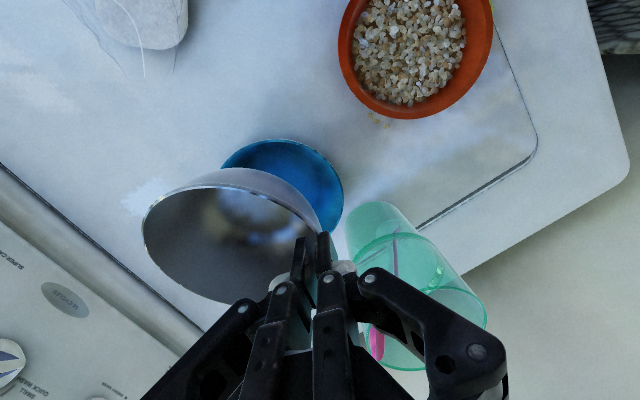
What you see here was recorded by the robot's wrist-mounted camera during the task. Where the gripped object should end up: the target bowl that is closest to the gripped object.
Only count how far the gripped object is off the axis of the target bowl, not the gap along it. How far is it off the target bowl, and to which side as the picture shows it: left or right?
17.4 mm to the left
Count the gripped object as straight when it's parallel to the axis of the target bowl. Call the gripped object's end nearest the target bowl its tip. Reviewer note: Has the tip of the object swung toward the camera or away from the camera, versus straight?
The tip has swung 17.7° toward the camera.
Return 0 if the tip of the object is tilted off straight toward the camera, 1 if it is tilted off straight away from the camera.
0
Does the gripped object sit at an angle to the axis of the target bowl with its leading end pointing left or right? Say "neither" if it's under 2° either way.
Right
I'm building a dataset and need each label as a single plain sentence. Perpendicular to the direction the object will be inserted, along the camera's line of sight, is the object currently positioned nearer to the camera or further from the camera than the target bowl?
It is positioned nearer to the camera.
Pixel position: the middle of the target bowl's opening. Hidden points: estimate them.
(279, 202)
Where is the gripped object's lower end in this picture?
(256, 208)
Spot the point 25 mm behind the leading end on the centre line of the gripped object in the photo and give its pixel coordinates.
(247, 231)
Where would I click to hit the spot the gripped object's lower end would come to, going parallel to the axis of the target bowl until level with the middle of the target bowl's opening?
(259, 195)
